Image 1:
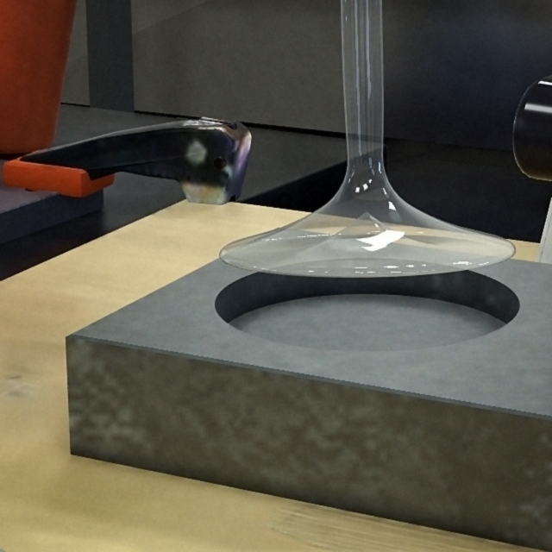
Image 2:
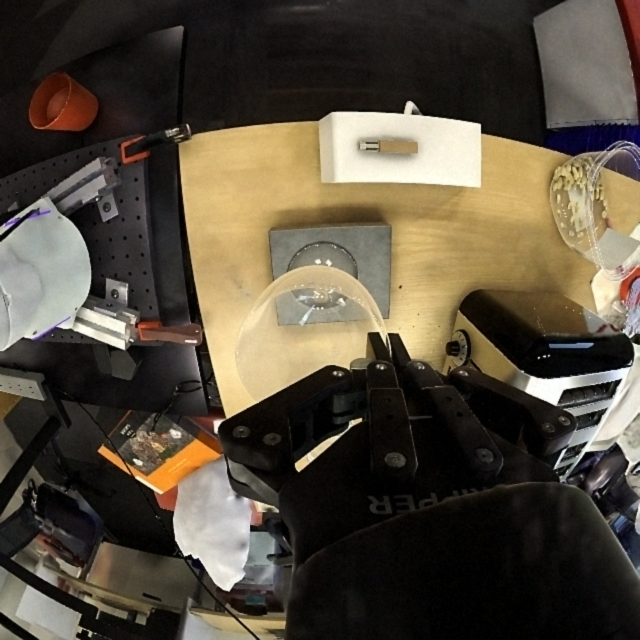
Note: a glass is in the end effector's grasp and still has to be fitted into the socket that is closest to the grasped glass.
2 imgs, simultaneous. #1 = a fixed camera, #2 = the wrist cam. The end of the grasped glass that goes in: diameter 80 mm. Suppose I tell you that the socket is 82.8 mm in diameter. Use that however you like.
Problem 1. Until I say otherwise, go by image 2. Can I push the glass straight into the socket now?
No. Swing the glass's tail end 4° to the right and 7° further from the camera, pivoting on its leading end. Then slide it straight in.
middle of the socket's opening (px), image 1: (366, 301)
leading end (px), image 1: (367, 254)
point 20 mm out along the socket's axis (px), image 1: (366, 230)
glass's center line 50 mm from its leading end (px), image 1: (363, 69)
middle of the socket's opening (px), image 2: (322, 276)
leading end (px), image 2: (323, 279)
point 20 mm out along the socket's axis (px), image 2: (323, 281)
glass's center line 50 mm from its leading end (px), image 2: (321, 289)
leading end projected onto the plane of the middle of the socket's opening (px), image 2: (322, 275)
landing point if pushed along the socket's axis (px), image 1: (367, 301)
